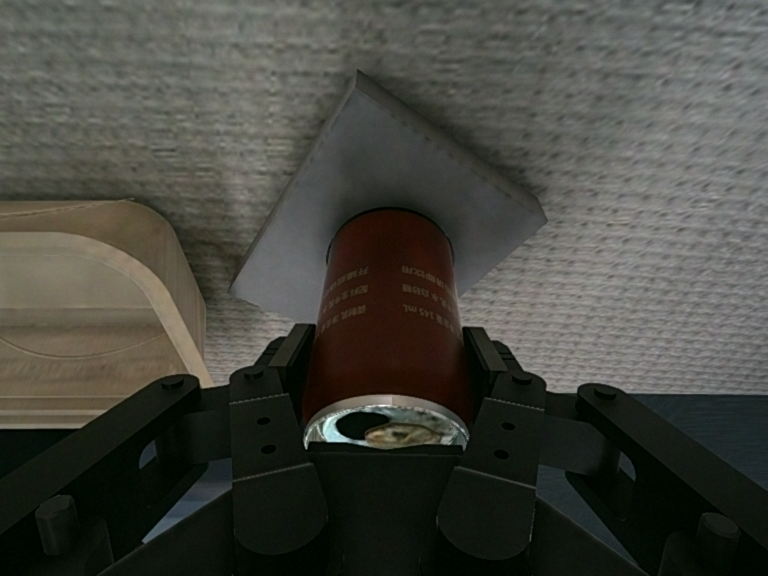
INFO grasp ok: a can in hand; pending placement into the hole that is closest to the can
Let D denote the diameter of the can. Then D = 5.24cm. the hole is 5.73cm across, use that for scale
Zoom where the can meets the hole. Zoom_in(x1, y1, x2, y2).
zoom_in(140, 100, 590, 550)
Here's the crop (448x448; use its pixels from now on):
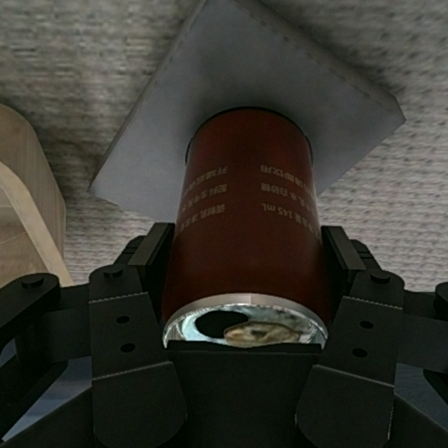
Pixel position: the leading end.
[249, 156]
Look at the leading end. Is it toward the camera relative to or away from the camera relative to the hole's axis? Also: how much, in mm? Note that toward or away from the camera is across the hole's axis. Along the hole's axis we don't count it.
Toward, 5.6 mm
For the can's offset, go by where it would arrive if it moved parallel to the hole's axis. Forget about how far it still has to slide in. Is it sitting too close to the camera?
Yes
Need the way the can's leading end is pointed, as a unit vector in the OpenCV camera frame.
[0.02, -0.69, 0.72]
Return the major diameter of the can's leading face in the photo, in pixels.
120 px
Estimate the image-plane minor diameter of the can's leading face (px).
92 px
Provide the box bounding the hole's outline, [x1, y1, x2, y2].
[185, 110, 312, 207]
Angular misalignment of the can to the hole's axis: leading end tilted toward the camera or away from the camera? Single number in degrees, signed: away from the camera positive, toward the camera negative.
1
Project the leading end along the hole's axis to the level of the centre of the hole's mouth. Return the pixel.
[249, 154]
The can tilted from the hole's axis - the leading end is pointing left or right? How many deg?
Right, 1°
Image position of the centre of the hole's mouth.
[249, 163]
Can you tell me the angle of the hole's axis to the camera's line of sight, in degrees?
42°
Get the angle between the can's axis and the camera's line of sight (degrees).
40°
